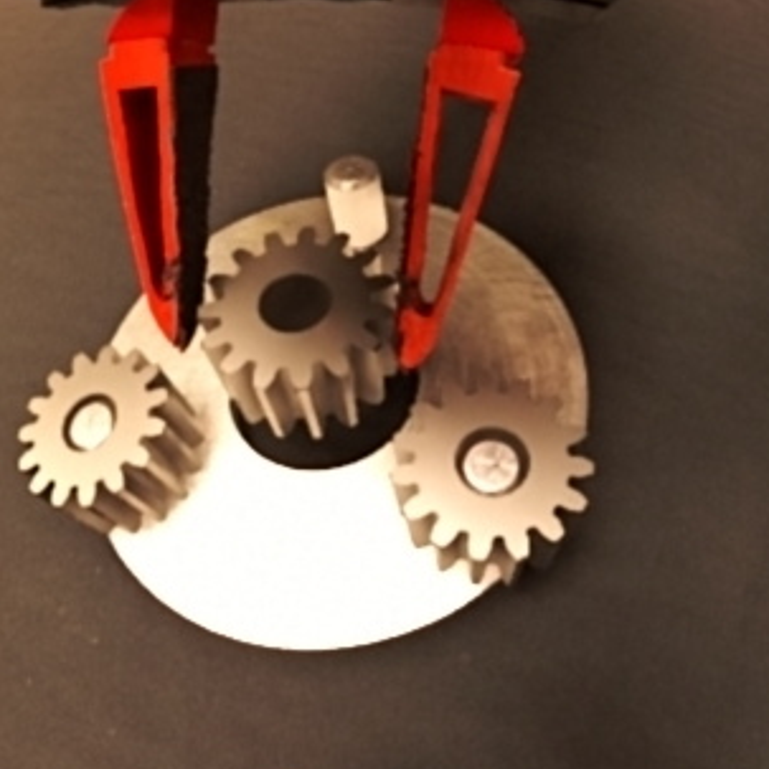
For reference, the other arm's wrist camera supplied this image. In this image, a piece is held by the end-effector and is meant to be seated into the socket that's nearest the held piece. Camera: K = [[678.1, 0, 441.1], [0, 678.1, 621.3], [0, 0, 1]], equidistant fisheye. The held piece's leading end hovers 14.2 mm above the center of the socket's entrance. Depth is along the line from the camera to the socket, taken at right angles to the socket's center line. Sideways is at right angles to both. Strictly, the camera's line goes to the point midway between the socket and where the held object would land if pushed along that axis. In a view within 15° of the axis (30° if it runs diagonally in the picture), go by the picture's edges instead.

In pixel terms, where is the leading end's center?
[309, 358]
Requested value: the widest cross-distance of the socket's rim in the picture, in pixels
194
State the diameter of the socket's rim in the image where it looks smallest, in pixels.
162
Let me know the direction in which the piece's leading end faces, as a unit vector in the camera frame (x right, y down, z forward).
[-0.05, 0.11, 0.99]
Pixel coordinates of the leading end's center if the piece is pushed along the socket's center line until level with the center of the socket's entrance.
[320, 386]
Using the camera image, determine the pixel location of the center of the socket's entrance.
[322, 382]
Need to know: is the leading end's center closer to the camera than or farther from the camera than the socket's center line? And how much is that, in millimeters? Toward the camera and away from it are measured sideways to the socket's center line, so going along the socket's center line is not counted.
0.9 mm closer
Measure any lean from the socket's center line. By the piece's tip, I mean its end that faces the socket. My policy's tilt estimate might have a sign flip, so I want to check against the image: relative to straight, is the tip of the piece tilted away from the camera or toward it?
The tip is tilted away from the camera.
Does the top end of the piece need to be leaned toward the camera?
No
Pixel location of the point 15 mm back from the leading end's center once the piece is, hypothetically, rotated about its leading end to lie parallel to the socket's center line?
[296, 325]
